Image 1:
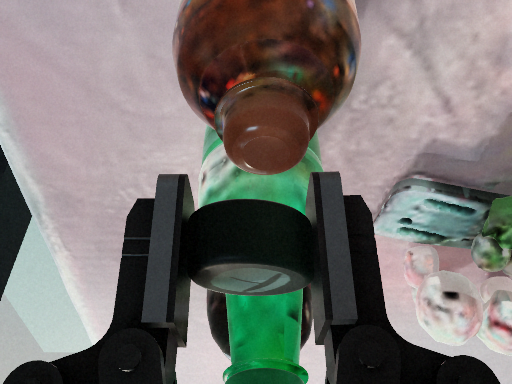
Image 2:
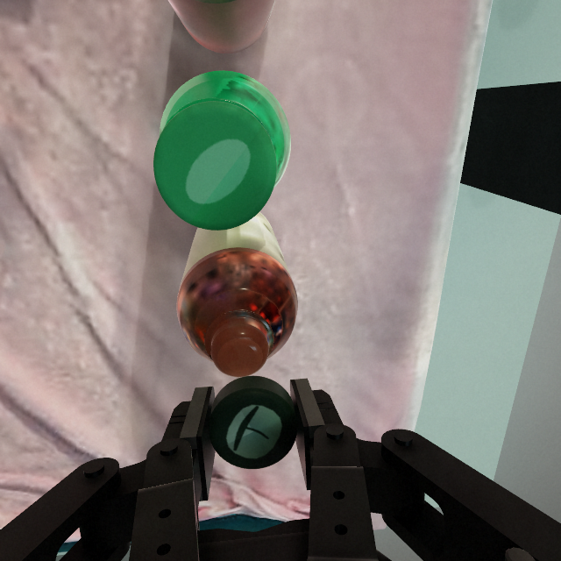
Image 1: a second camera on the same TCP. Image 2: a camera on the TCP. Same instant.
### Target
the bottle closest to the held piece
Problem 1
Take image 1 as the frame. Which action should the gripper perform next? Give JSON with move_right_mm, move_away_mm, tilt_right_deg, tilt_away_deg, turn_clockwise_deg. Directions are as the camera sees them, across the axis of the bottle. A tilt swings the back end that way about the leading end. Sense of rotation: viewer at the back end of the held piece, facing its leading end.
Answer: {"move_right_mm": 4.4, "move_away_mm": 4.5, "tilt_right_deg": -1, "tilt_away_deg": -16, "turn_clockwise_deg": 0}
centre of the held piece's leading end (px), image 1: (249, 221)
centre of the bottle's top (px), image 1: (266, 153)
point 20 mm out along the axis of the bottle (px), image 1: (266, 205)
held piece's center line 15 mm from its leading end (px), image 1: (249, 278)
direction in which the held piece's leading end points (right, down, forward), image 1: [0.00, -0.90, 0.44]
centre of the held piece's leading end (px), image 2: (253, 411)
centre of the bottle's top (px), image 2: (240, 358)
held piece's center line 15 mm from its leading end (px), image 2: (254, 431)
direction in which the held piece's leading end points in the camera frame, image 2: [-0.09, -0.13, 0.99]
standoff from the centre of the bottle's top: 29 mm
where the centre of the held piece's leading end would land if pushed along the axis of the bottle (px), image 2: (250, 366)
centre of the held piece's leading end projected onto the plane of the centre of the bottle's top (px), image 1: (251, 142)
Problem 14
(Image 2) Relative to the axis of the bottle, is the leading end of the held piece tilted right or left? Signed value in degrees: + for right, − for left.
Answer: 1
